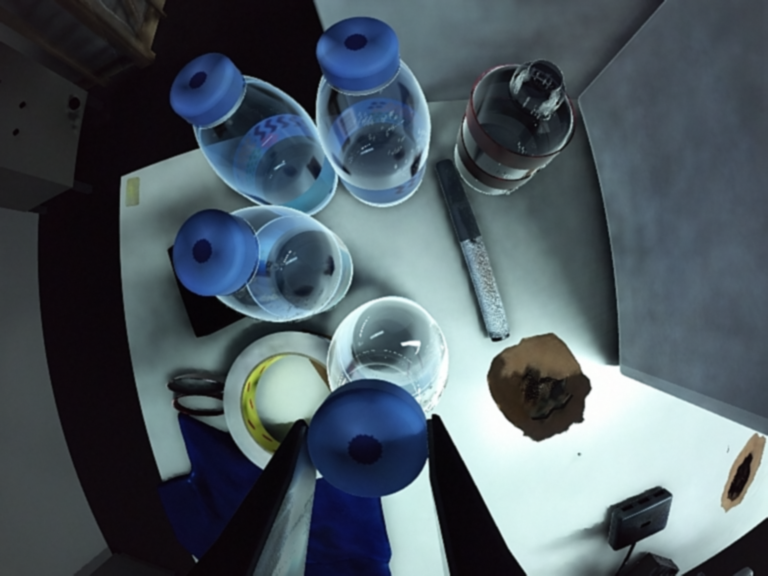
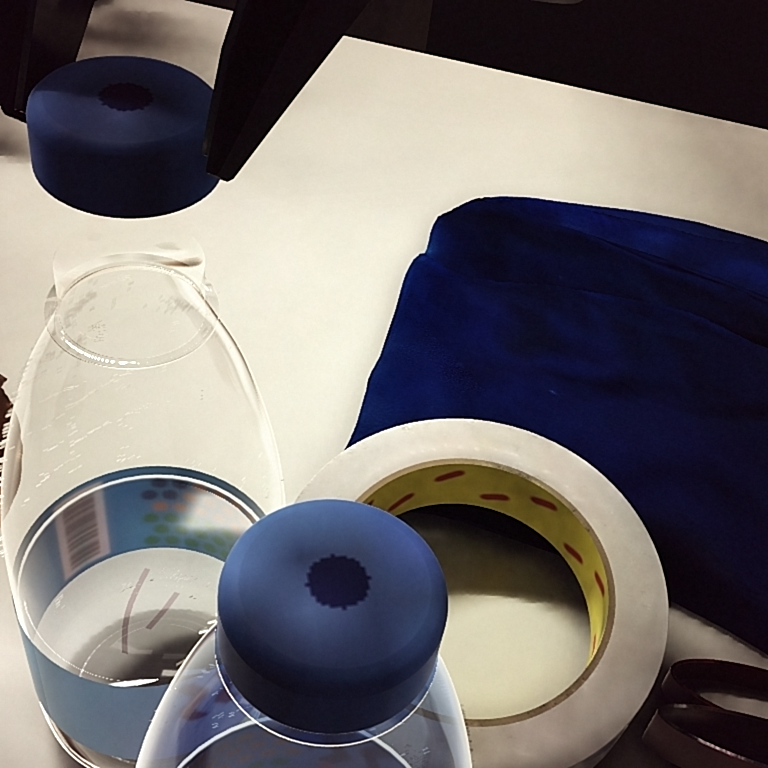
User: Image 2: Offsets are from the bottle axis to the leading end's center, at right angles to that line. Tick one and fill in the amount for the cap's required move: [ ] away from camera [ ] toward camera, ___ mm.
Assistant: Toward camera, 1.5 mm
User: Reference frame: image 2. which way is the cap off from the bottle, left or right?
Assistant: right
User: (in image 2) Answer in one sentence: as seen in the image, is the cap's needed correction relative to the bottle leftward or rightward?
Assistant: Its needed correction is leftward.
